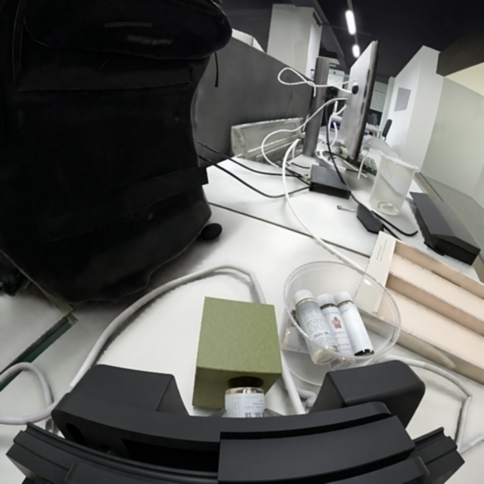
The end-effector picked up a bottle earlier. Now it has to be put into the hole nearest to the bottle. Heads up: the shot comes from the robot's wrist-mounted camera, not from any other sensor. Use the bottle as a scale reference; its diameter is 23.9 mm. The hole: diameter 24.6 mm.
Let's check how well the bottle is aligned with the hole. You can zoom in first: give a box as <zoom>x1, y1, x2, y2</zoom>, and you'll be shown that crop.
<zoom>170, 340, 270, 440</zoom>
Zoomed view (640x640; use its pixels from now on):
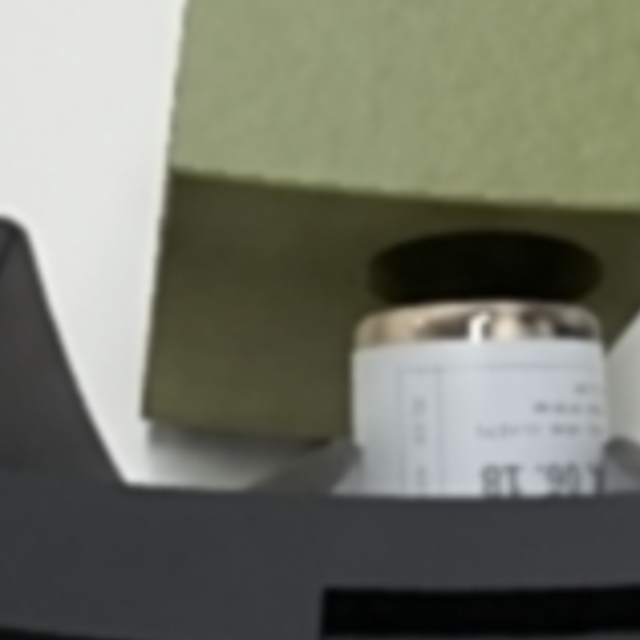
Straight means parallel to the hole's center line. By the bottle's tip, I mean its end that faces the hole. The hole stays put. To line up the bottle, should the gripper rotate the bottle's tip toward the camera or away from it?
Rotate the tip 13° away from the camera.
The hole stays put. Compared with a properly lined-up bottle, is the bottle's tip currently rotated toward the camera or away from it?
The tip is rotated 13° toward the camera.
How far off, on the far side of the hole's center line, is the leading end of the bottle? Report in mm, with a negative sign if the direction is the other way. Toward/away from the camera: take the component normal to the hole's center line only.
-4
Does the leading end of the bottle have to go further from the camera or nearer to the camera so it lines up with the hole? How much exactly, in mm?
Further, 4 mm
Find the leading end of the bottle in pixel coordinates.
[476, 316]
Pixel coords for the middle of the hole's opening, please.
[483, 277]
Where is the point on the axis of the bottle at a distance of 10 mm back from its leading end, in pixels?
[480, 413]
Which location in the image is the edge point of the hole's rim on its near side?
[482, 230]
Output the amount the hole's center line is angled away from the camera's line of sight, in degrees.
67 degrees
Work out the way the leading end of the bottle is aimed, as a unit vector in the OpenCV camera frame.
[-0.03, -0.74, 0.67]
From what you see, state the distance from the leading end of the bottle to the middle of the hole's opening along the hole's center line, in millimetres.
6 mm
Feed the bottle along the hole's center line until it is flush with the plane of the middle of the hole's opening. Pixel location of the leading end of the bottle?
[475, 264]
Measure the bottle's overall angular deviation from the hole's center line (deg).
13 degrees
